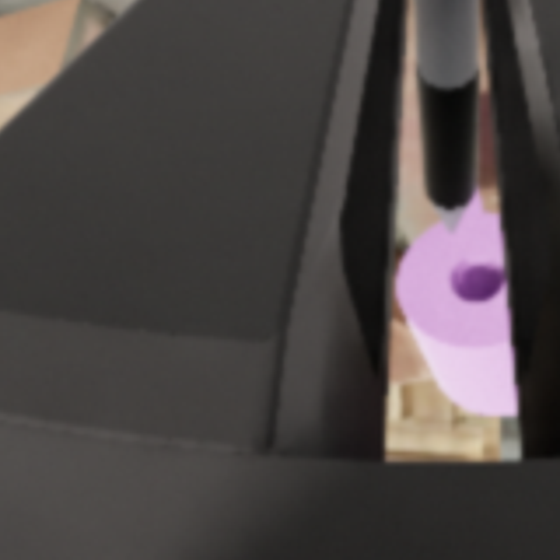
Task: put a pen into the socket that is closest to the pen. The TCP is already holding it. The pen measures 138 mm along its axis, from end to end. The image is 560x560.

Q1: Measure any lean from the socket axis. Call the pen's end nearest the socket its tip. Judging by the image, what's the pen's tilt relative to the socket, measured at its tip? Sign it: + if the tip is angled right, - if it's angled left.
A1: -7.2°
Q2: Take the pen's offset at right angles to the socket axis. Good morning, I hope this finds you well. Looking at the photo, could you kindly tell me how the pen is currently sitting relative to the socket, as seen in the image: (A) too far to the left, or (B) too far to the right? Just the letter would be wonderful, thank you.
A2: A
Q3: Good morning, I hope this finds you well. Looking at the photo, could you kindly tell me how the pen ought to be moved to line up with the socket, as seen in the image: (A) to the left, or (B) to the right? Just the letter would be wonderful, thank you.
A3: B
